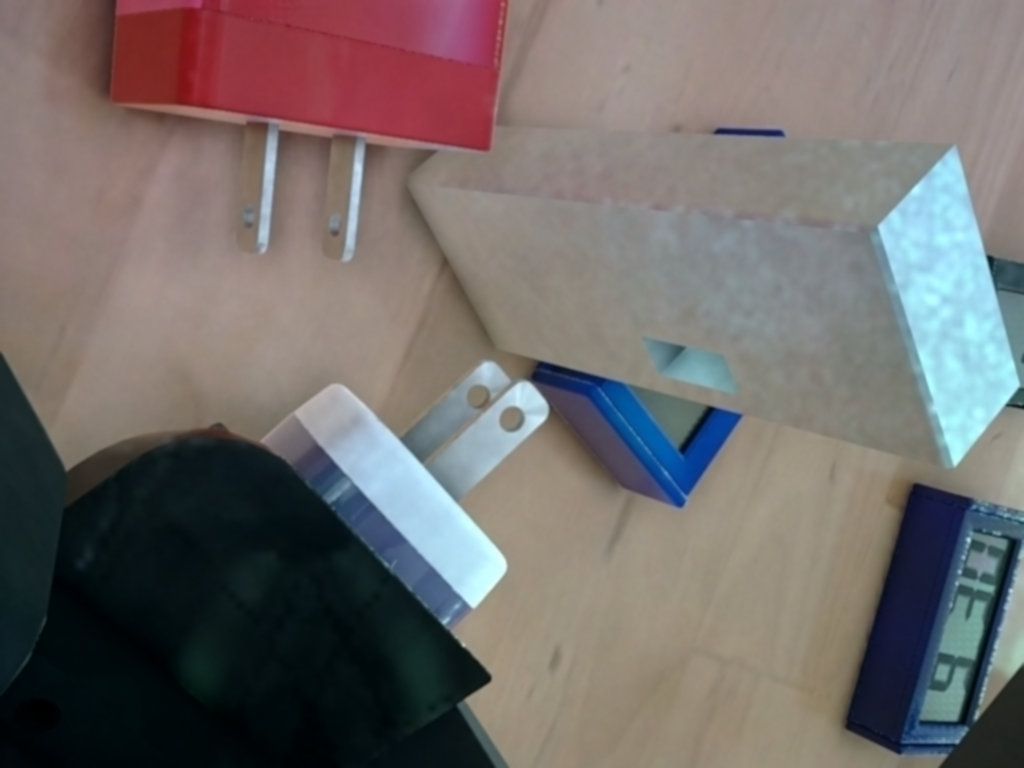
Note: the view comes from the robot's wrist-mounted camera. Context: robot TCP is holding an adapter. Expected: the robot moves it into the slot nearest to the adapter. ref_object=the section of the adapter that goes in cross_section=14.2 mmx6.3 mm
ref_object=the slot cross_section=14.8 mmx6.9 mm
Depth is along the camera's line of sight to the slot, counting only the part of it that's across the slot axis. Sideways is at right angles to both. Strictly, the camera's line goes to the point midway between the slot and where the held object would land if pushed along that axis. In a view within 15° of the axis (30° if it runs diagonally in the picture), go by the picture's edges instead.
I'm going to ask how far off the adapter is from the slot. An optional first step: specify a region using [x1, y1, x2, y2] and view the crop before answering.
[220, 50, 780, 610]
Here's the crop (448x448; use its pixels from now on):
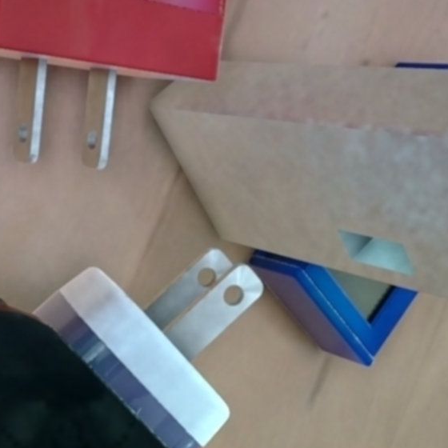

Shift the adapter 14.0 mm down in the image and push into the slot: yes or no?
No. Tilt the adapter's rear end 16° closer to the camera, pivoting on its leading end. Turn it 11° clockwise, as seen from its rear end. Then make that move, and slide it straight in.

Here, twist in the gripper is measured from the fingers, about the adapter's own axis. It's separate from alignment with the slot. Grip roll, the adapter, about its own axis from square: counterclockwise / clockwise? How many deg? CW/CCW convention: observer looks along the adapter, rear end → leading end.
Counterclockwise, 7°

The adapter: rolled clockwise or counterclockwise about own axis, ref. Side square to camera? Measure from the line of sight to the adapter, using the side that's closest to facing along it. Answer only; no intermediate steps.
Clockwise

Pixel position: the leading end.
(239, 265)

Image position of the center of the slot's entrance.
(375, 252)

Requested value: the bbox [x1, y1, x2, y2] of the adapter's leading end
[213, 242, 267, 288]

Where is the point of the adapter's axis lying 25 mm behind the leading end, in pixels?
(122, 373)

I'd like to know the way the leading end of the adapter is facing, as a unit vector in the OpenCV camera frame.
[0.73, -0.67, 0.12]

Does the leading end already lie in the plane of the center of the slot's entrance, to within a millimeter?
No

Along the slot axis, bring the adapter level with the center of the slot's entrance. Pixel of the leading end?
(316, 191)
